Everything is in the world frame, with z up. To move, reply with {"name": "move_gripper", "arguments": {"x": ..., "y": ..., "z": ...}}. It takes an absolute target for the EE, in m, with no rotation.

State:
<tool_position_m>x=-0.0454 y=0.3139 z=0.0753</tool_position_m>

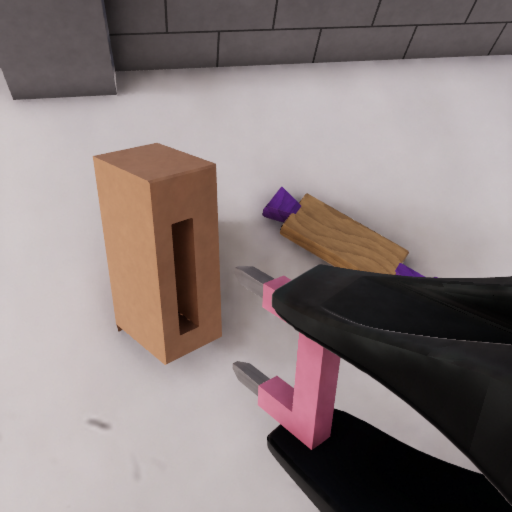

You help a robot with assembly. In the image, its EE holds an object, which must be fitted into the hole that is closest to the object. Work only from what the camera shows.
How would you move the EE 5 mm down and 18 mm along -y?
{"name": "move_gripper", "arguments": {"x": -0.0454, "y": 0.2959, "z": 0.0703}}
